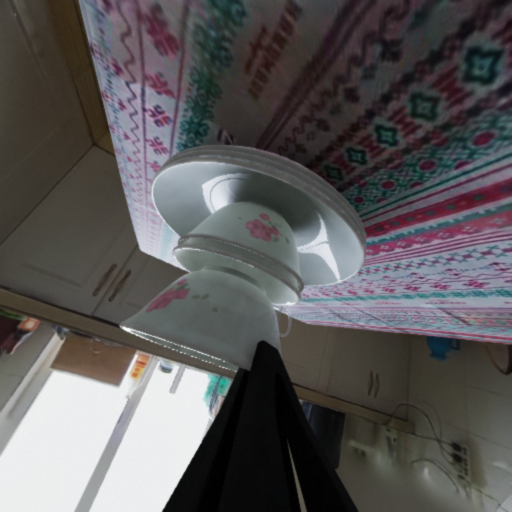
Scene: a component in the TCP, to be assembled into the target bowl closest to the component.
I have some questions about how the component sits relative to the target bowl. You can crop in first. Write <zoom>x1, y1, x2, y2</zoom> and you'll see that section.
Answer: <zoom>110, 170, 360, 420</zoom>
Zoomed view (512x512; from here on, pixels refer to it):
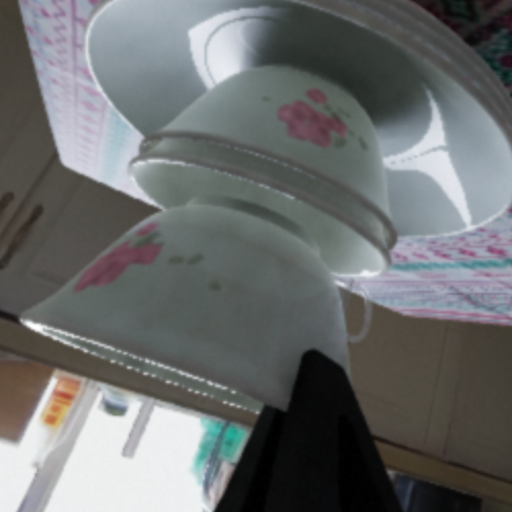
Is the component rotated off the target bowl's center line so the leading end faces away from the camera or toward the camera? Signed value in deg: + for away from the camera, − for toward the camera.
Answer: 9
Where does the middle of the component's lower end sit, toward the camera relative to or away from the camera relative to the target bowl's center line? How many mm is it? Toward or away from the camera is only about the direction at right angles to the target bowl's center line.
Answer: Can't tell exactly from this view: somewhere between 14.0 mm toward and 1.0 mm away. A closer look or another angle would help.
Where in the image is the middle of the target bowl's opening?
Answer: (256, 227)
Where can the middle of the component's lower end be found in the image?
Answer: (252, 234)
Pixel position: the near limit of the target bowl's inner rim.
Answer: (271, 188)
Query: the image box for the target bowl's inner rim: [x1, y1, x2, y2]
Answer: [133, 162, 380, 273]
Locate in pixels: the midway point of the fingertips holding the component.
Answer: (314, 361)
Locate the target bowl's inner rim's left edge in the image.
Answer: (134, 182)
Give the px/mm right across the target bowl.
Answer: 2.5
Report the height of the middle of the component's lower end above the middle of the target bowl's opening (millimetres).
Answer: 4.9 mm
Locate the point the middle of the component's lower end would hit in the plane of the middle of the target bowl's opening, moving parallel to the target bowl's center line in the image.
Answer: (256, 222)
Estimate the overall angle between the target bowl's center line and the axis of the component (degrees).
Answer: 9°
